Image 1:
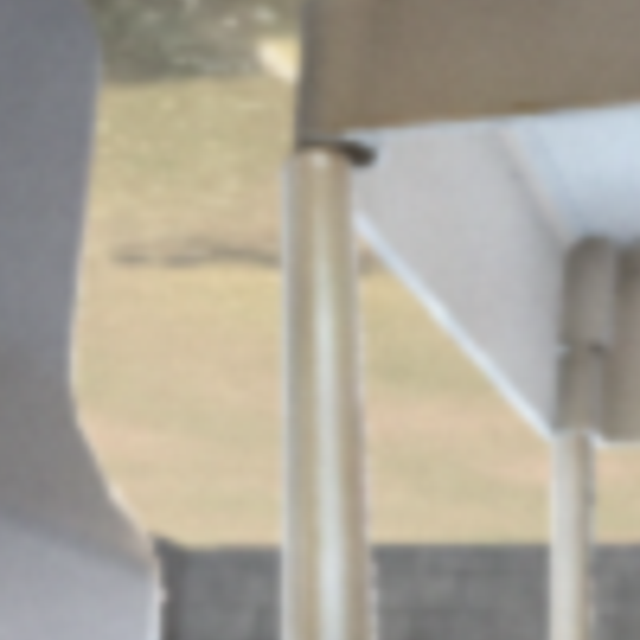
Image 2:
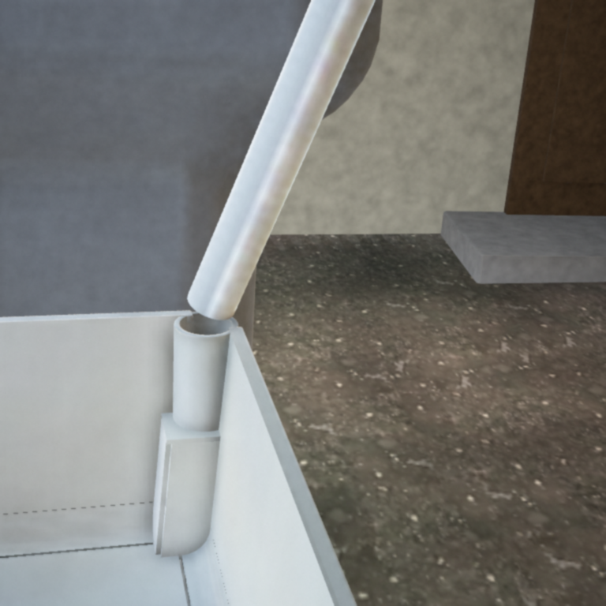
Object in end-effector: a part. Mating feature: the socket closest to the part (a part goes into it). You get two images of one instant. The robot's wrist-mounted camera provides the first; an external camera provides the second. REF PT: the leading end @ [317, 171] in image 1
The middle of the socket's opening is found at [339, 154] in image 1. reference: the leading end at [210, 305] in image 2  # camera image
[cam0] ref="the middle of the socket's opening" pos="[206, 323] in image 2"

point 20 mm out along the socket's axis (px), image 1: [334, 251]
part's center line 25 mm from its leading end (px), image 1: [320, 271]
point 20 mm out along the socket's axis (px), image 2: [207, 257]
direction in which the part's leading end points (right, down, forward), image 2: [-0.39, 0.80, 0.45]
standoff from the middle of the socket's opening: 4 mm
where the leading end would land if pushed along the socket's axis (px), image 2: [210, 317]
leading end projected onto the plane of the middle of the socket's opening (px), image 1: [318, 153]
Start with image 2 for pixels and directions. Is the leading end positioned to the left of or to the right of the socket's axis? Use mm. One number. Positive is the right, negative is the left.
1
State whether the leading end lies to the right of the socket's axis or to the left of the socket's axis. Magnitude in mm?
1 mm right
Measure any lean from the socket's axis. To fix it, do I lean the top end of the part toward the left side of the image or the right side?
Left side
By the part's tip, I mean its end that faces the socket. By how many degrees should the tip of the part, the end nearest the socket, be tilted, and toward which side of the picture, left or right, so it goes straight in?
19° to the right
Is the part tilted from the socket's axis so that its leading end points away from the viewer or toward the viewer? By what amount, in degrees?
8° away
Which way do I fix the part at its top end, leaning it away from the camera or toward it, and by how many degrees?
Away from the camera, 8°
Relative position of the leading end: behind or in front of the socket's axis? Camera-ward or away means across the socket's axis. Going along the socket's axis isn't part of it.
behind
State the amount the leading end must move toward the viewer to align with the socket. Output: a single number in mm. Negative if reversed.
4
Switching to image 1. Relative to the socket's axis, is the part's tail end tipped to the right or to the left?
right
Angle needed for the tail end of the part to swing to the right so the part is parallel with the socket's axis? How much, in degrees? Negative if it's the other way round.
-4
